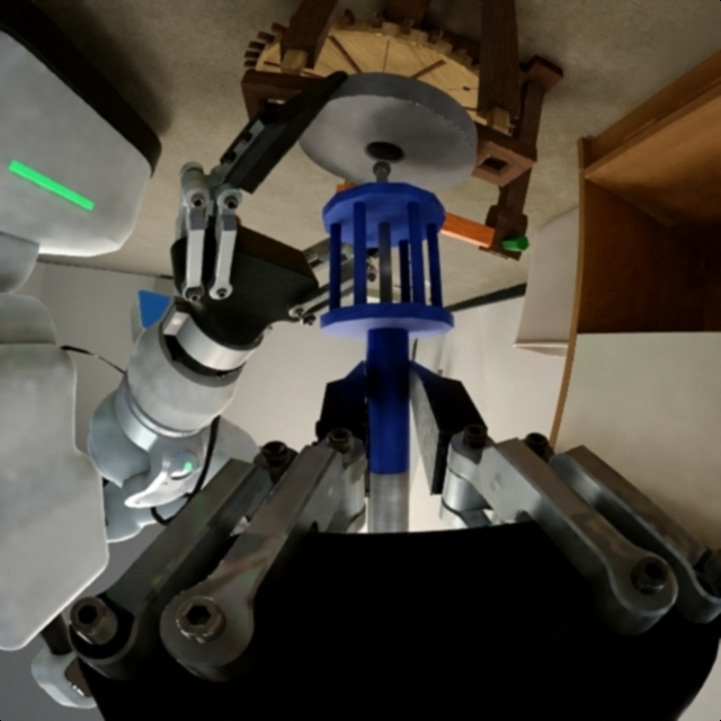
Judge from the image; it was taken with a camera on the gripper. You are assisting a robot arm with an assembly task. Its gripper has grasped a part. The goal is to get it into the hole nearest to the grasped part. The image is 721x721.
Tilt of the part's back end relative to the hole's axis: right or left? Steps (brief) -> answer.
Leading end at (381,162)
50 mm back along its center line: (385,265)
If it were straight, that would be at (359,267)
The difference has a component of 24.6 px right
At about 2.52 px/mm, that's 24.6 / 2.52 = 9.8 mm
Its back end leans asin(9.8 / 50) = 11° that way, so its leading end points left
Final answer: right
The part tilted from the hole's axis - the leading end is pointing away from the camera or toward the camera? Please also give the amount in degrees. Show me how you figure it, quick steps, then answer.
If it were straight, the part would be seen about 60° from end-on
It's seen about 53° from end-on
Its back end leans 60 - 53 = 7° toward the camera, so its leading end points away from the camera
Final answer: away, 7 degrees
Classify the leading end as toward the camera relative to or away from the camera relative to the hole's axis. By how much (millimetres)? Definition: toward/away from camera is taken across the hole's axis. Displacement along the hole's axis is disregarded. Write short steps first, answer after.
Leading end at (381,162), hole at (384,152)
Gap along the axis ≈ 5.4 mm
Pushed straight in, it lands at (383,153)
Its miss has a component of 0.4 px away from the camera
Scale that way ≈ 1.12 px/mm
Offset = 0.4 / 1.12 = 0.4 mm
Final answer: away, 0.4 mm
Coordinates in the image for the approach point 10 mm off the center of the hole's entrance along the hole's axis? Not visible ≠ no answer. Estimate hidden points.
(380,171)
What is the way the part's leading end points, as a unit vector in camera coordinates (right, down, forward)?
[-0.01, -1.00, 0.08]
